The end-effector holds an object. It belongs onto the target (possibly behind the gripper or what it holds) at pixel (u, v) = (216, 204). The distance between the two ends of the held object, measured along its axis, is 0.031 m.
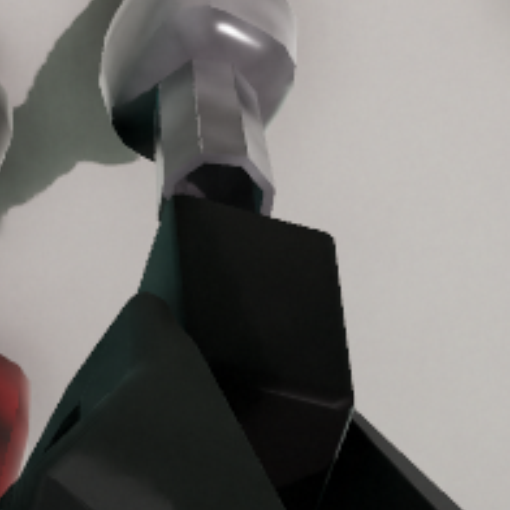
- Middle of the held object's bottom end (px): (228, 291)
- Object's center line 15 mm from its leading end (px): (236, 363)
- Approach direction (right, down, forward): [-0.09, -0.29, 0.95]
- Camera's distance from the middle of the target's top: 18.2 cm
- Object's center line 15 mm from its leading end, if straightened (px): (238, 373)
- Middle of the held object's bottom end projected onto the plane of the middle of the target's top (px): (217, 201)
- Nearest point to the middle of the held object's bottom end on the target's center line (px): (227, 295)
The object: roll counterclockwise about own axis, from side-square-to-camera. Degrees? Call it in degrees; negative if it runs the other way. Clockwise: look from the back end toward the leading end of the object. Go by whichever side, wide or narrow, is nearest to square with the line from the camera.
-23
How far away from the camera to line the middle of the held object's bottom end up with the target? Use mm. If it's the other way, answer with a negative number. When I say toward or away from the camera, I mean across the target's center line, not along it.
0.5
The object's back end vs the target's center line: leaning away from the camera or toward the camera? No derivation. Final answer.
Toward
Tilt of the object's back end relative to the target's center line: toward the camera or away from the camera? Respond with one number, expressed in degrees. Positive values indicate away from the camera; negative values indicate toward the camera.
-5
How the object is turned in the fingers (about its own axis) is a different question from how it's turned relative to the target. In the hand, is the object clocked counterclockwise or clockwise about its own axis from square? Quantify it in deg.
Counterclockwise, 15 degrees
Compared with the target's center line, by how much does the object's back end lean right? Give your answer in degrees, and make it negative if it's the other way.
0
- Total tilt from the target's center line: 5 degrees
